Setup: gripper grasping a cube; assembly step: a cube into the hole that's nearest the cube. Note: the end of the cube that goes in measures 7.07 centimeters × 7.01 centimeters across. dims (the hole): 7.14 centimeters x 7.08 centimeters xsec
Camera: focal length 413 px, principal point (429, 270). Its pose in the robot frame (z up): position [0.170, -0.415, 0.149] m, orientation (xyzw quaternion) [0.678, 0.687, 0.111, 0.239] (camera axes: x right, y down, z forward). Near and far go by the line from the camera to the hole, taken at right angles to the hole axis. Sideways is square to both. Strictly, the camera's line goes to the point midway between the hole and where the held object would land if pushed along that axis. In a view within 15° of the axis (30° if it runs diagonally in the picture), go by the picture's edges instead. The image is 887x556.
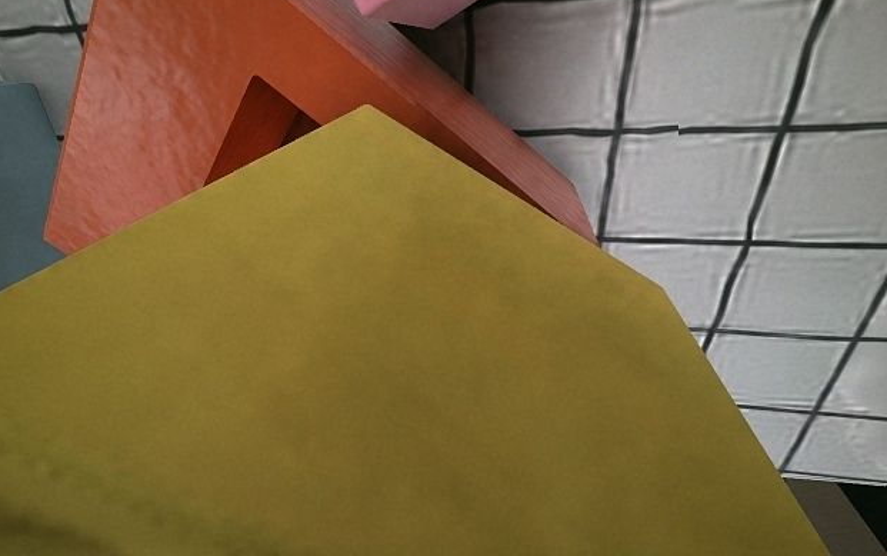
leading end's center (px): (436, 315)
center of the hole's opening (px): (316, 278)
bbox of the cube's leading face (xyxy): [260, 100, 664, 452]
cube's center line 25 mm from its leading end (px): (416, 394)
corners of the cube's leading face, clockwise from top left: (366, 100), (664, 286), (479, 452), (260, 337)
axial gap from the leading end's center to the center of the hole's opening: 8 mm
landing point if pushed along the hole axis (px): (441, 297)
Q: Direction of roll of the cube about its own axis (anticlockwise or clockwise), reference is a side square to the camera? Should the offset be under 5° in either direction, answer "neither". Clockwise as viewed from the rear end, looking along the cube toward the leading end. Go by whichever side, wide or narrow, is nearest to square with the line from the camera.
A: clockwise
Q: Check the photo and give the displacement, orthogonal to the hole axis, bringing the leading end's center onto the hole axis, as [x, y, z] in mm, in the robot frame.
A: [-3.1, -33.6, 0.0]
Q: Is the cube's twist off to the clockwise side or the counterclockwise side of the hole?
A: counterclockwise
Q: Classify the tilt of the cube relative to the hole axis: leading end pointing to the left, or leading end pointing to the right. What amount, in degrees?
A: left, 2°
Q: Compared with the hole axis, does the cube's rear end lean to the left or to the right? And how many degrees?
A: right, 2°
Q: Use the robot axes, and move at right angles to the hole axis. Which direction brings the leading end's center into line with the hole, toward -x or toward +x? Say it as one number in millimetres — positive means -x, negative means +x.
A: 3
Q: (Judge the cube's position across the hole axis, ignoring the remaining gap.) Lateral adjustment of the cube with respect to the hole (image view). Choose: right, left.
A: Left
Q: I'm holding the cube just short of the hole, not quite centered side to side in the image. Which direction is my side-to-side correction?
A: Leftward.
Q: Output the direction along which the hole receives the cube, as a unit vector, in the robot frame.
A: [0.00, 0.00, -1.00]
